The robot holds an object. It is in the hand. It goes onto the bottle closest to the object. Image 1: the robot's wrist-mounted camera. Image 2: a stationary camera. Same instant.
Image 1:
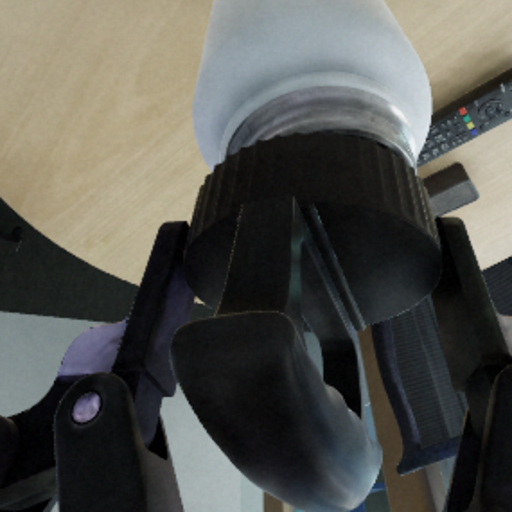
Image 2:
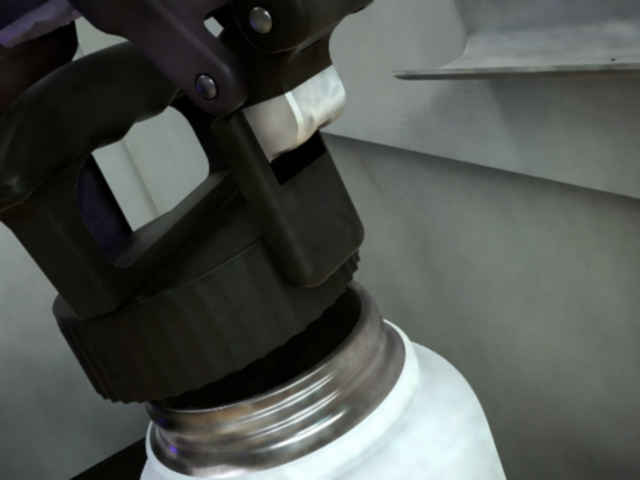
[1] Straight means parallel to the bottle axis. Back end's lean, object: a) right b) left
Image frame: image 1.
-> b

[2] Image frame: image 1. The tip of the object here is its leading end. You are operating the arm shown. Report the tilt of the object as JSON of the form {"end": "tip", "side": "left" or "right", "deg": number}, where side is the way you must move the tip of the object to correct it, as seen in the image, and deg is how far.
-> {"end": "tip", "side": "left", "deg": 6}
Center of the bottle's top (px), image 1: (327, 200)
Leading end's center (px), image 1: (312, 217)
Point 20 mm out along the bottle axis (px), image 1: (337, 254)
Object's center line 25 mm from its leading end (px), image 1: (314, 295)
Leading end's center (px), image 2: (227, 313)
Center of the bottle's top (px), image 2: (254, 334)
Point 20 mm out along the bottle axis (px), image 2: (222, 261)
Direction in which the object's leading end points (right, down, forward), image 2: [0.42, 0.86, 0.31]
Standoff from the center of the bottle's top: 6.0 mm
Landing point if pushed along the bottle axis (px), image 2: (237, 334)
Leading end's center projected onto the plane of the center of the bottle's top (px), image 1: (310, 202)

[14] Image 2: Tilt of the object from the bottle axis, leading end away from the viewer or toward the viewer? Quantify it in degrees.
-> 4° toward

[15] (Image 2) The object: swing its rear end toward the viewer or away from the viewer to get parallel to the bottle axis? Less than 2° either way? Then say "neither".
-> Toward
